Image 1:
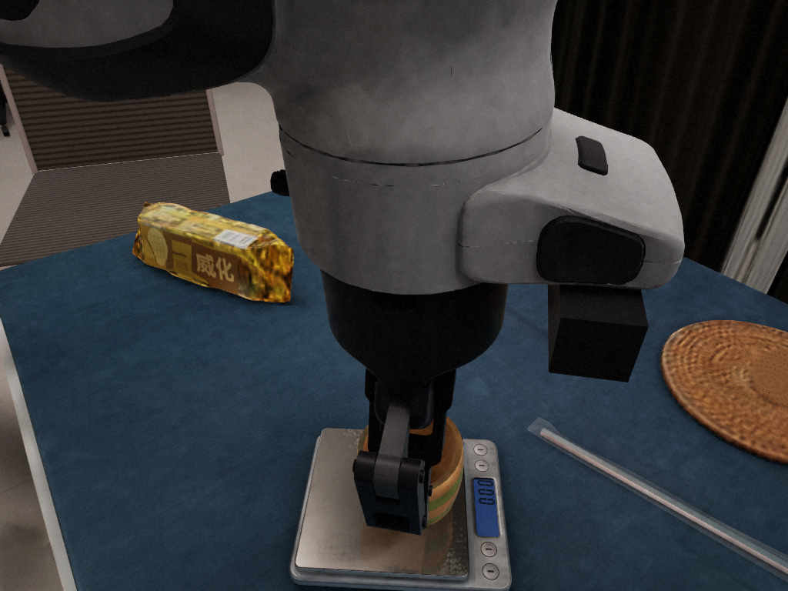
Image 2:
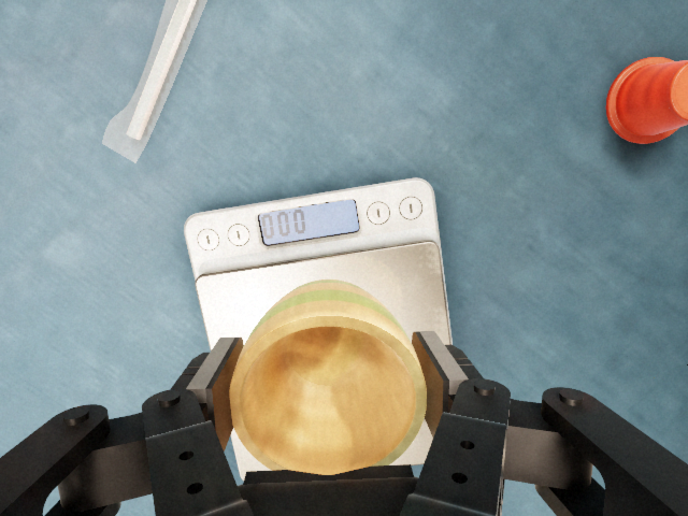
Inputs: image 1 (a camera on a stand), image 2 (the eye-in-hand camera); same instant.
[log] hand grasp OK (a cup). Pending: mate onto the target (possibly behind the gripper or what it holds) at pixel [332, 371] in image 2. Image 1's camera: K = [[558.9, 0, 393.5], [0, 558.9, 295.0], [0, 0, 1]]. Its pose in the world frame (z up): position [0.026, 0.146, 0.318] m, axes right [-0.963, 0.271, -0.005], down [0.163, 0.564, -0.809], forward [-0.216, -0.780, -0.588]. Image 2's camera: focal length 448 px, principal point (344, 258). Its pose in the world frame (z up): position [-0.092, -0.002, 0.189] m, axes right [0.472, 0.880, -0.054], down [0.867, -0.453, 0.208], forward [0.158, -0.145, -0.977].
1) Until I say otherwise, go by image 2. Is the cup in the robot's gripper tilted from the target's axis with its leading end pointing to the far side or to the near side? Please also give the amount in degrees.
4.2° to the near side

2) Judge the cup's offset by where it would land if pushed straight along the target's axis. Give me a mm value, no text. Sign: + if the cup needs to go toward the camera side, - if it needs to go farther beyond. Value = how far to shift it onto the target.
-18

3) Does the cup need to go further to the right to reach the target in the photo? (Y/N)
Y

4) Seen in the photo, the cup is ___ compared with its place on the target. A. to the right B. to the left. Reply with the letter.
B

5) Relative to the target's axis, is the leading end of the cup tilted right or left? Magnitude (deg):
6.3° left

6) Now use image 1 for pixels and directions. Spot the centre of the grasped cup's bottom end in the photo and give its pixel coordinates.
(416, 490)

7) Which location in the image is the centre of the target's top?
(386, 492)

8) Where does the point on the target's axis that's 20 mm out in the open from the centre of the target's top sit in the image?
(386, 472)

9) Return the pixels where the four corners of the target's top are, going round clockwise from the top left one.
(321, 426), (462, 432), (470, 577), (292, 567)

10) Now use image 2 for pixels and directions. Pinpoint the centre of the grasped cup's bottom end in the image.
(328, 335)

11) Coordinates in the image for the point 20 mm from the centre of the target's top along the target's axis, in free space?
(328, 395)

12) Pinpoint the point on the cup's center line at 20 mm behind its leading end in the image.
(328, 361)

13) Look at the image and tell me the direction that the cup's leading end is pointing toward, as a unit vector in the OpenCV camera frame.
[-0.04, -0.30, 0.95]

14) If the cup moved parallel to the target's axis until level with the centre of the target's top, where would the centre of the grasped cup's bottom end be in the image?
(329, 329)

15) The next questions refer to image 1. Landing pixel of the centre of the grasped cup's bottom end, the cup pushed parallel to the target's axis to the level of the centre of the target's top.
(416, 496)
